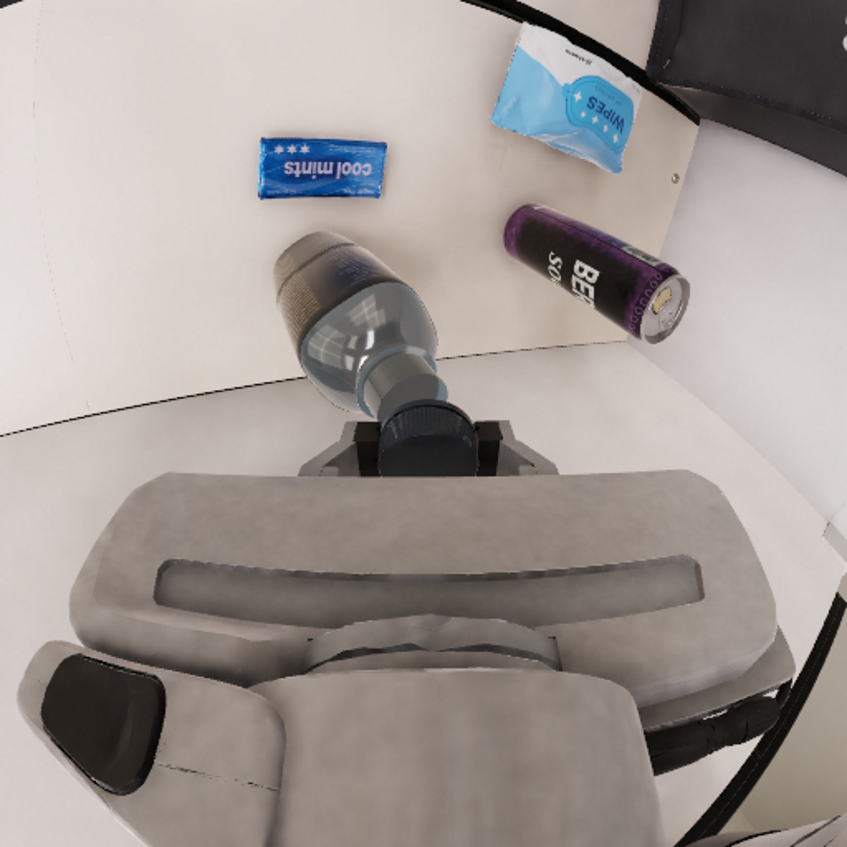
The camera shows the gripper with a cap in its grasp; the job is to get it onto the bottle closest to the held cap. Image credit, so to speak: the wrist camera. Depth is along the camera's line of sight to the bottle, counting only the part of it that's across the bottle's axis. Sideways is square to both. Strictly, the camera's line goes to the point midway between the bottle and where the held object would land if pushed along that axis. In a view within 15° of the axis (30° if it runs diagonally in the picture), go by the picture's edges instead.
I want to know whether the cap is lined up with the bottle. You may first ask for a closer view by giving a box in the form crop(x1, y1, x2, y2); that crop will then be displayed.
crop(320, 330, 510, 520)
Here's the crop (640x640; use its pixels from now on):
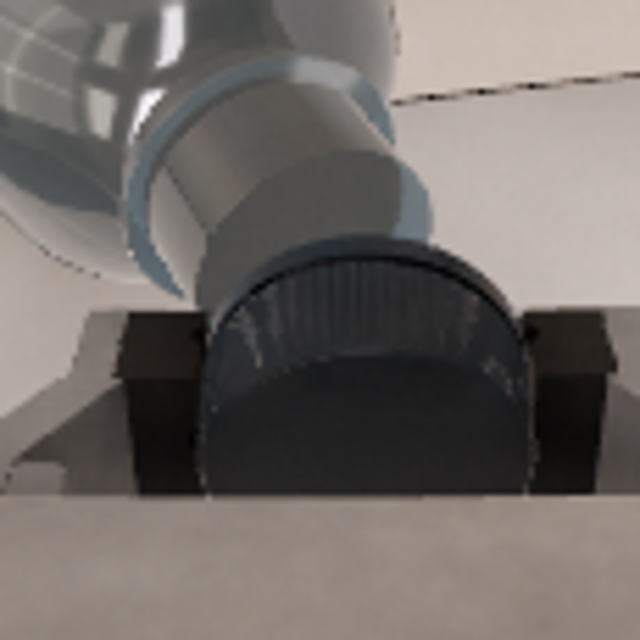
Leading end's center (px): (365, 364)
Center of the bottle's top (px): (317, 261)
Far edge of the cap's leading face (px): (422, 468)
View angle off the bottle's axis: 47°
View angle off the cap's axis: 41°
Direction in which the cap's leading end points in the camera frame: [0.00, -0.63, 0.77]
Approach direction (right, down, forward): [-0.45, -0.62, 0.65]
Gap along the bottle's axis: 12.1 mm
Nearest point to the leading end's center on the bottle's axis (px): (361, 322)
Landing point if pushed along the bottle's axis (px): (322, 304)
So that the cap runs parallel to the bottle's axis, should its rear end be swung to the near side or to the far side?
Far side
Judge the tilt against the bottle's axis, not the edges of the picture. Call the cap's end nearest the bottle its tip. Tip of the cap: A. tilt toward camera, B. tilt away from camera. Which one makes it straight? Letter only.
A
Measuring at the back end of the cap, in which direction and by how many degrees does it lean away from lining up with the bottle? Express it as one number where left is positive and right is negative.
+22°
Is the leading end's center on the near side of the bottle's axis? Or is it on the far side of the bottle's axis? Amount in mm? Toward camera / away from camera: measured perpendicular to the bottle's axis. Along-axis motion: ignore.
7.1 mm to the far side
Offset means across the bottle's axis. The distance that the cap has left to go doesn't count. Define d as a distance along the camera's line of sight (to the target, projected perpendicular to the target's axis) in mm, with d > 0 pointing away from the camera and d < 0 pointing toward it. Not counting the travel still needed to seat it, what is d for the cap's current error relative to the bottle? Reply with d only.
7.1
